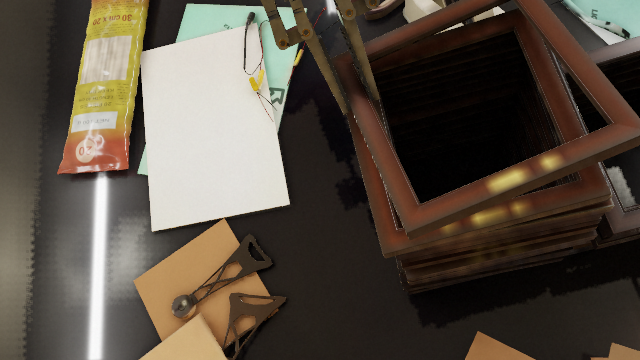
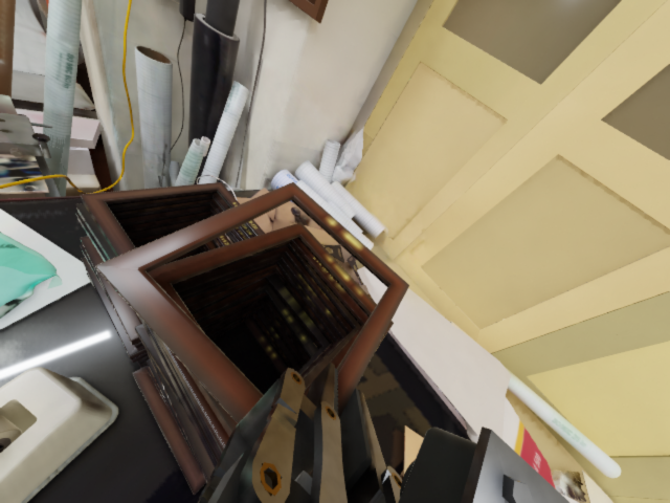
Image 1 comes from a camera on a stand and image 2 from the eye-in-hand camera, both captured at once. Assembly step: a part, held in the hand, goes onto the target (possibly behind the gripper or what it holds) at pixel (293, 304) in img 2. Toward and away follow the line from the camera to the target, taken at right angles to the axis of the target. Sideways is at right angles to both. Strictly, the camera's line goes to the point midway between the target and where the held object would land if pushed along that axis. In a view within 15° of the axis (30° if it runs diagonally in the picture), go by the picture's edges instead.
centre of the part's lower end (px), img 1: (470,101)
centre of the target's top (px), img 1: (458,123)
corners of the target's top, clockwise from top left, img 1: (333,65), (527,4), (612,194), (382,254)
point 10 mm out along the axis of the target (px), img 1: (458,117)
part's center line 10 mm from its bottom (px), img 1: (469,93)
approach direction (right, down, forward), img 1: [0.22, 0.34, 0.91]
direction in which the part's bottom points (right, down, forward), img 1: [0.28, 0.47, 0.84]
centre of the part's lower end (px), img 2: (291,285)
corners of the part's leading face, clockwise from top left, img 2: (102,276), (290,191), (401,290), (294,485)
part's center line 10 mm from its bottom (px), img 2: (294,280)
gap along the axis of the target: 23.2 mm
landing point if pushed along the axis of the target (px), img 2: (283,298)
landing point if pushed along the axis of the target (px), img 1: (469,114)
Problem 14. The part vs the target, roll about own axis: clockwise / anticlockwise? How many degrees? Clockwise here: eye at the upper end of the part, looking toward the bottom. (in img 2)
anticlockwise, 8 deg
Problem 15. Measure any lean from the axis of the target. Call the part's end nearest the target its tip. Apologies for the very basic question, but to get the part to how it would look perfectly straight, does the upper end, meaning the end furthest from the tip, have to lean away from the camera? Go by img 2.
Yes
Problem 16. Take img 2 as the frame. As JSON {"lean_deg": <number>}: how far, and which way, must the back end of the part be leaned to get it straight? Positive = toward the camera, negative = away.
{"lean_deg": -9}
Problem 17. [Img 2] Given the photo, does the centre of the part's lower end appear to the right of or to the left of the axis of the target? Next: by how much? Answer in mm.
left, 11.5 mm
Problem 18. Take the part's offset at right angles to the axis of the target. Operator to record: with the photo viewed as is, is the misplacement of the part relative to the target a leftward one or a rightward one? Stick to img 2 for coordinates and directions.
Leftward
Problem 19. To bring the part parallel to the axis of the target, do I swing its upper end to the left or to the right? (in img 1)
right
